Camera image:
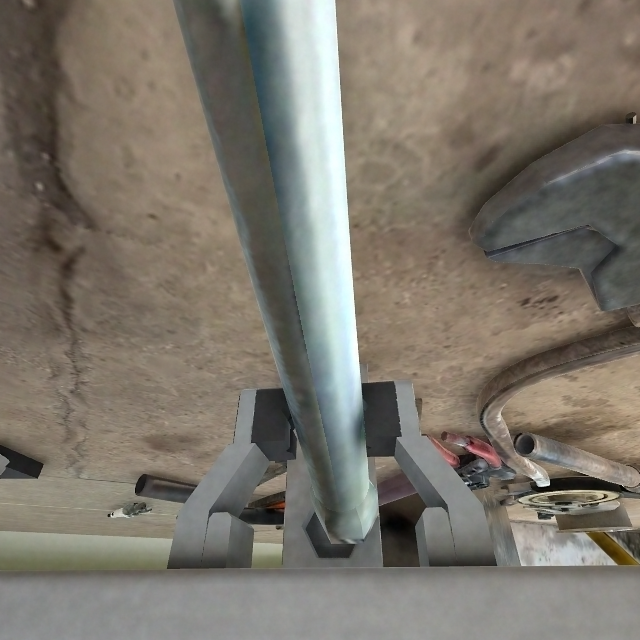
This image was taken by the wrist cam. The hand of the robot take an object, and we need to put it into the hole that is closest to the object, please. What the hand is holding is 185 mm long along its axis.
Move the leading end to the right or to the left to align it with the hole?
Left
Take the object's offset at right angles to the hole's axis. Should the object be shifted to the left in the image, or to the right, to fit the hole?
It should be shifted to the left.
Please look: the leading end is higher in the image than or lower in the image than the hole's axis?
Higher
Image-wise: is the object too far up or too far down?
Too far up
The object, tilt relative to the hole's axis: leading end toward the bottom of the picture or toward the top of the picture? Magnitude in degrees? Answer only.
Down, 13.2°
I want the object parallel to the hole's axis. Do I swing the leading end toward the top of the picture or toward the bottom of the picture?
Up
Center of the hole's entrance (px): (332, 525)
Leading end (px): (347, 514)
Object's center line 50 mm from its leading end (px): (337, 456)
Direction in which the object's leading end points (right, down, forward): [0.12, 0.75, 0.65]
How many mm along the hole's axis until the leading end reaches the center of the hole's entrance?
Unclear from nearly end-on: roughly 12 to 34 mm. A side view would settle it.
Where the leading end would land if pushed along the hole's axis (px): (350, 523)
